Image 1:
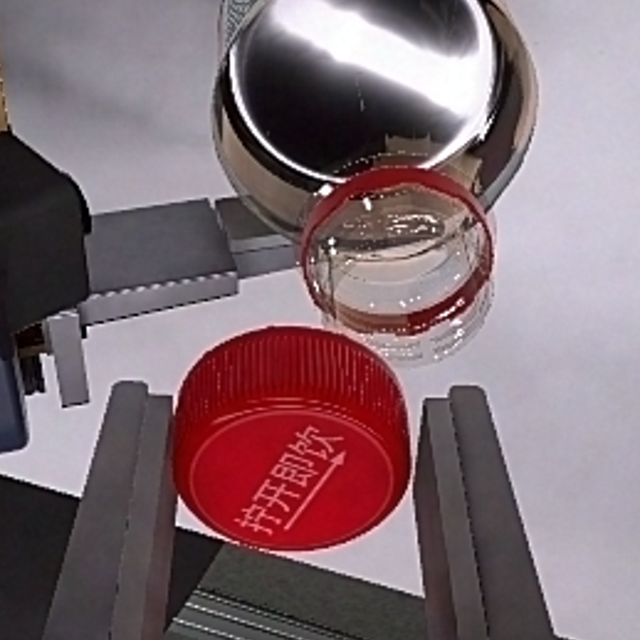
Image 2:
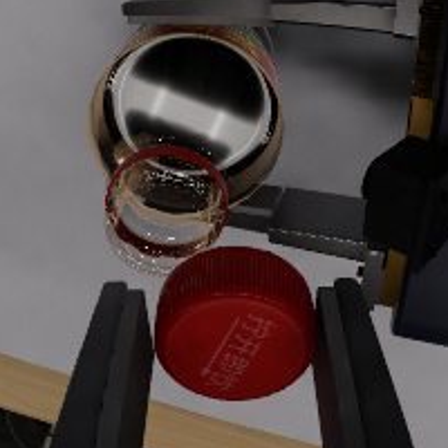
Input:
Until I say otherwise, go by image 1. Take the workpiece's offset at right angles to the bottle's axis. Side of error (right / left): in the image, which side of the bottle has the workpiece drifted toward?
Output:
Left
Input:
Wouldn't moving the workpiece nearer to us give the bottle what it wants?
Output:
No
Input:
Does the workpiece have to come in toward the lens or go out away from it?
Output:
out
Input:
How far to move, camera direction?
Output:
3 mm away from the camera.
